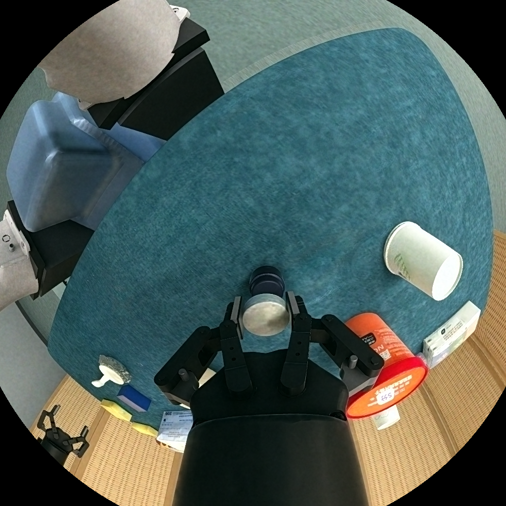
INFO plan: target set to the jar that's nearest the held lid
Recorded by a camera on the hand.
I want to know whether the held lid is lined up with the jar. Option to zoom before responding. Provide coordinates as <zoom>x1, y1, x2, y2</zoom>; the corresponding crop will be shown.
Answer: <zoom>210, 250, 320, 360</zoom>
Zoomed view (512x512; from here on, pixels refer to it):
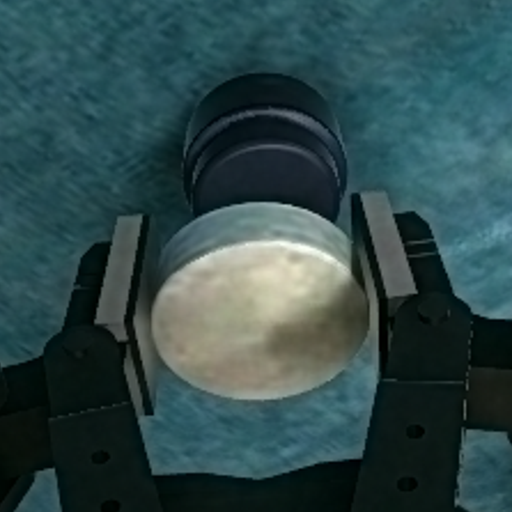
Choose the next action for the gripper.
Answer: Swing the held lid's tail end 3° to the near side, pivoting on its leading end. Shift the held lid 2 mm right and 6 mm to the far side. Then slide it straight on.
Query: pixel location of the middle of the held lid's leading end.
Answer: (258, 284)
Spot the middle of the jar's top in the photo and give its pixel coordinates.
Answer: (266, 207)
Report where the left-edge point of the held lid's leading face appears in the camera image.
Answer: (153, 288)
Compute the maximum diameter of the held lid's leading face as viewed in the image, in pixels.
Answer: 209 px
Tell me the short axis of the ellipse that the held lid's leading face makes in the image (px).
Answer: 156 px
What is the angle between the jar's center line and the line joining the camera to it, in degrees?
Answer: 33°
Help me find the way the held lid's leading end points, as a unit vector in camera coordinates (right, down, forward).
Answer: [0.02, -0.41, 0.91]
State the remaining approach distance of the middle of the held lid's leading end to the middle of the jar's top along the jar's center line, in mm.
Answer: 36 mm
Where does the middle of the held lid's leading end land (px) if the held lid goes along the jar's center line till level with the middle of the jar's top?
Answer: (255, 187)
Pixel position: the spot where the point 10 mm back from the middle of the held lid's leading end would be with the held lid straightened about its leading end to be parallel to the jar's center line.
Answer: (258, 317)
